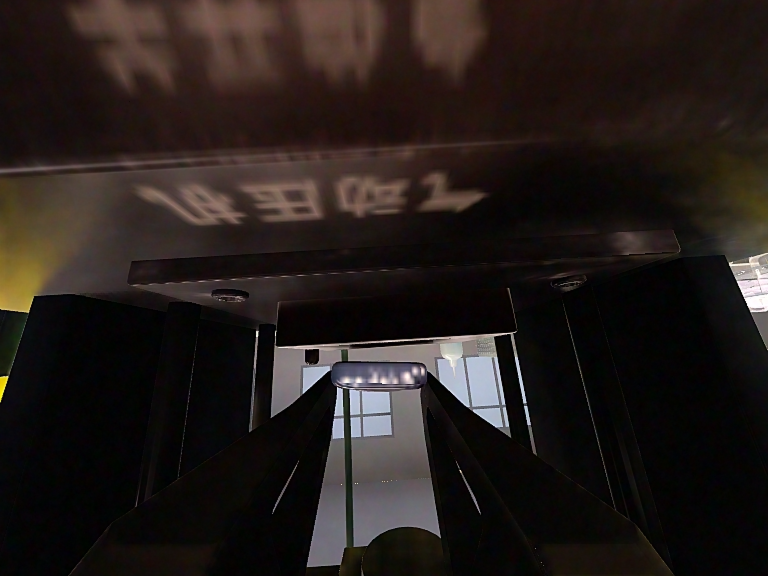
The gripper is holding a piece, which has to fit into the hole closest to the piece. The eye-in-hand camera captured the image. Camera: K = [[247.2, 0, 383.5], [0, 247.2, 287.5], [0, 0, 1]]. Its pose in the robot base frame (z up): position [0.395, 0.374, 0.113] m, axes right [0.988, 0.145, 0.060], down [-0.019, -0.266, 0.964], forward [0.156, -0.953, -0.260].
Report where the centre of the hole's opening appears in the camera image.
(393, 344)
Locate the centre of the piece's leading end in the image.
(378, 363)
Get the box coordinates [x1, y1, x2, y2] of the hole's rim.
[331, 337, 460, 348]
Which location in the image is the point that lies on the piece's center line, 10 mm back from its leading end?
(378, 386)
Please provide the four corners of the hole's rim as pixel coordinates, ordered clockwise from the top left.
(331, 345), (460, 337), (434, 343), (350, 348)
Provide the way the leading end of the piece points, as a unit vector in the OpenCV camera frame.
[0.01, -0.95, 0.33]
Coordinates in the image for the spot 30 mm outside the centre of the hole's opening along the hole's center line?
(398, 414)
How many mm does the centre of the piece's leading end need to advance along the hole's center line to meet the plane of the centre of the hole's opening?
8.2 mm
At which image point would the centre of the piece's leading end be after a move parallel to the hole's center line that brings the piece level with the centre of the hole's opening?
(377, 345)
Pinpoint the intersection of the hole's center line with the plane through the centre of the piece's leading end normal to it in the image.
(394, 362)
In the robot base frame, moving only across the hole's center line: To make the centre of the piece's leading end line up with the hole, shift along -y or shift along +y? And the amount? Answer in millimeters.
Can't tell exactly from this view: probably between 7.0 mm -y and 4.0 mm +y. I'd look again from closer, or from another side.
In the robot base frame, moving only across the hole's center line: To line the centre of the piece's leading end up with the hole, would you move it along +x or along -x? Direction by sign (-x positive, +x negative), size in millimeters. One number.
-7.4
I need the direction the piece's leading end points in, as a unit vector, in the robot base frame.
[0.08, -0.06, -1.00]
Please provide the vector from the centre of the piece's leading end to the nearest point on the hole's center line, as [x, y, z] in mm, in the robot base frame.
[7.4, 1.5, 0.0]
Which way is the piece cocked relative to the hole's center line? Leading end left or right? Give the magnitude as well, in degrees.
4.0° right
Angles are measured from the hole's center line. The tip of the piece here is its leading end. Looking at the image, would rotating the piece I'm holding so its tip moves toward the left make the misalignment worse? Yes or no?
No
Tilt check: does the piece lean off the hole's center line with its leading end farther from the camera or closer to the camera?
Farther
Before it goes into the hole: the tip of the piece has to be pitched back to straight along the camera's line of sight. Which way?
Toward the lens
